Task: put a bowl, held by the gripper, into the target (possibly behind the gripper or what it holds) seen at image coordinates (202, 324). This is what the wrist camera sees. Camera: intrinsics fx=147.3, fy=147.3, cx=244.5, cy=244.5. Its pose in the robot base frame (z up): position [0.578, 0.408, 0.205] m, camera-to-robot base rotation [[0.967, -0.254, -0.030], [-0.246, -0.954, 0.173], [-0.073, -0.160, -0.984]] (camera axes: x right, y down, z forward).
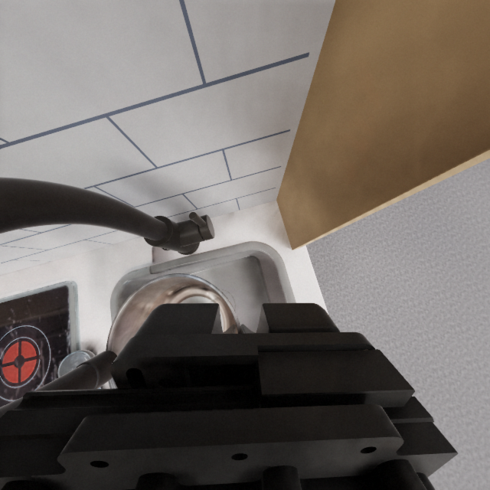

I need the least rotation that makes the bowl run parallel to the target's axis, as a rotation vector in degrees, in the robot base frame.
[3, 0, 0]
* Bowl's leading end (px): (196, 325)
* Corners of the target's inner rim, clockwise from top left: (114, 282), (269, 241), (308, 374), (126, 417)
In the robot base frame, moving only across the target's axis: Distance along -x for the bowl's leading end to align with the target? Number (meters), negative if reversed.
0.001
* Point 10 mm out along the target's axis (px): (199, 327)
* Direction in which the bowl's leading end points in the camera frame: [0.09, 0.21, 0.97]
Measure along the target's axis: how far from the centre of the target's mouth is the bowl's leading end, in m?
Unclear at this size: probably 0.002 to 0.025 m. A closer look would help.
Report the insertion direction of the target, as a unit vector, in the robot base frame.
[0.00, 0.00, -1.00]
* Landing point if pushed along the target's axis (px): (201, 320)
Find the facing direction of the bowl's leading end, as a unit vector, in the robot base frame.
[0.00, -0.05, -1.00]
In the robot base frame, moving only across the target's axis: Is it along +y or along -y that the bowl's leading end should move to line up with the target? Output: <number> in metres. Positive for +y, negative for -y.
-0.005
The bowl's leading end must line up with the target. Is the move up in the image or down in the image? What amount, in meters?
0.005 m down
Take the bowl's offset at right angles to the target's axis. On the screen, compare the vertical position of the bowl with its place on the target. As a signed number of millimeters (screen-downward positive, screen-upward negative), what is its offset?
-5 mm
